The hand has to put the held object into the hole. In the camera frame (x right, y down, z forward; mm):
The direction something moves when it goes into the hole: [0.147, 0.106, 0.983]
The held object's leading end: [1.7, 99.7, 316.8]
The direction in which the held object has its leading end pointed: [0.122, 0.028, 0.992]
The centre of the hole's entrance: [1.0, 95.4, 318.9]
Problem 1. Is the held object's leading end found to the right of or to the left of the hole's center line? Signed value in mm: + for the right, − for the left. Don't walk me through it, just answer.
1
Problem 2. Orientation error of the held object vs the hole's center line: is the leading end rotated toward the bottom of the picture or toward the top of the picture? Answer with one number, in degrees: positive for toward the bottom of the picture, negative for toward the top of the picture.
-5
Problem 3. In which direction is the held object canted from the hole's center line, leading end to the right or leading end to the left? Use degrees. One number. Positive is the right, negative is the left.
-1
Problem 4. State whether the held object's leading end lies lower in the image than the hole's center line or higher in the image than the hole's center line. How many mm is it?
Lower, 5 mm
